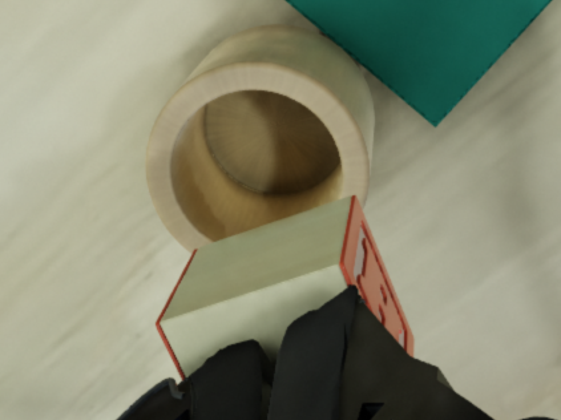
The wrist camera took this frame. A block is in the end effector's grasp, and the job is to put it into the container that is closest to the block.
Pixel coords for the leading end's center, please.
(305, 293)
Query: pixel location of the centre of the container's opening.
(256, 174)
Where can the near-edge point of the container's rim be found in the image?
(280, 94)
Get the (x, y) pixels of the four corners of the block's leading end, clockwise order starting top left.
(194, 248), (355, 193), (414, 338), (258, 385)
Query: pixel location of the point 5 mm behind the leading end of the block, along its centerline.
(302, 306)
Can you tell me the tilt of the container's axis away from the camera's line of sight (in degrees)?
19
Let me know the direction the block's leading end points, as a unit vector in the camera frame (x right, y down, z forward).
[0.10, -0.37, 0.92]
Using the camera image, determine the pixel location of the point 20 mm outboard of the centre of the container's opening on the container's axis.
(245, 200)
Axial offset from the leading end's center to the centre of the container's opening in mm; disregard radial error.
86.8 mm
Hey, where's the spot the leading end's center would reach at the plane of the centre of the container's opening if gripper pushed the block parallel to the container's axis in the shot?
(333, 152)
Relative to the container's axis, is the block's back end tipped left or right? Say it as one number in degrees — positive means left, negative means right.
1
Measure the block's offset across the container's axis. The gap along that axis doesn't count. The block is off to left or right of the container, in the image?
Right
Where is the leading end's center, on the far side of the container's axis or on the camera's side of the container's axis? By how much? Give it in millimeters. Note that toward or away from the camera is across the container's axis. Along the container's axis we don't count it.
11.9 mm to the camera's side
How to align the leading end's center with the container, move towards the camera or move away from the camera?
away
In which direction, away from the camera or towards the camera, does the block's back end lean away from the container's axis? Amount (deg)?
2° away
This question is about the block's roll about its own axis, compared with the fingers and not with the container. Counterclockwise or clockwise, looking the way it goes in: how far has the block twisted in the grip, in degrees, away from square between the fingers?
clockwise, 4 degrees
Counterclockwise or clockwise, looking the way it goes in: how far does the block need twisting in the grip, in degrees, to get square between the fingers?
counterclockwise, 4 degrees
